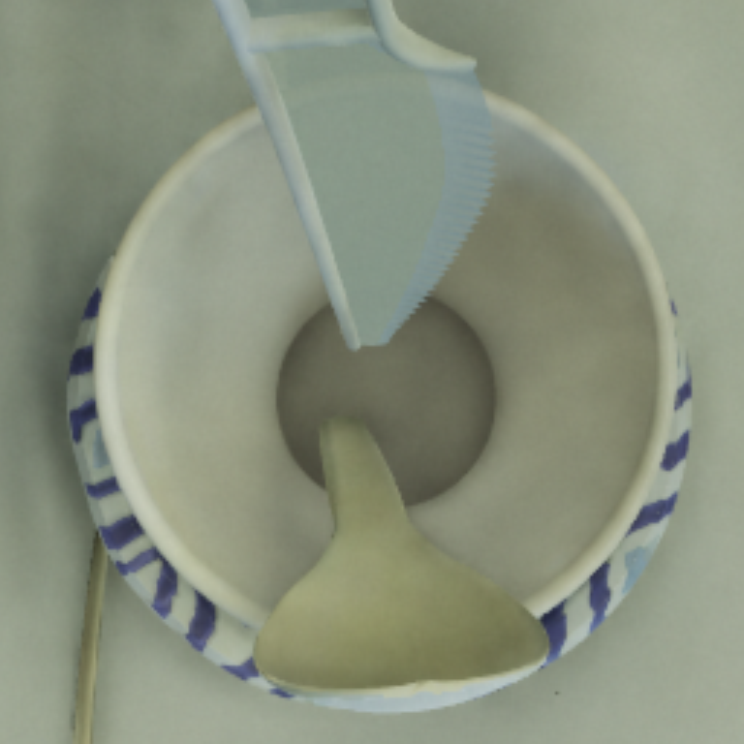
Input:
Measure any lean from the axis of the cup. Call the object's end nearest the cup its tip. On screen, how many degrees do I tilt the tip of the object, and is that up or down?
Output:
13°, up
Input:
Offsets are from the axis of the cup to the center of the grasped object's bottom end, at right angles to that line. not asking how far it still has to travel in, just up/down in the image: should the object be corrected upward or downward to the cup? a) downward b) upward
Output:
a
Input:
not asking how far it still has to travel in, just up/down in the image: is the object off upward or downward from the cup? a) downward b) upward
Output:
b
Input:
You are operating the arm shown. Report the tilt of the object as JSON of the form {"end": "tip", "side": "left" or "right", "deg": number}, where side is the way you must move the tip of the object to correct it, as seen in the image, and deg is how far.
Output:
{"end": "tip", "side": "left", "deg": 5}
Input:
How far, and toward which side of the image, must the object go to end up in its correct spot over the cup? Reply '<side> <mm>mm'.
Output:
right 2mm
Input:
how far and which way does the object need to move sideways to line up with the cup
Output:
2 mm right
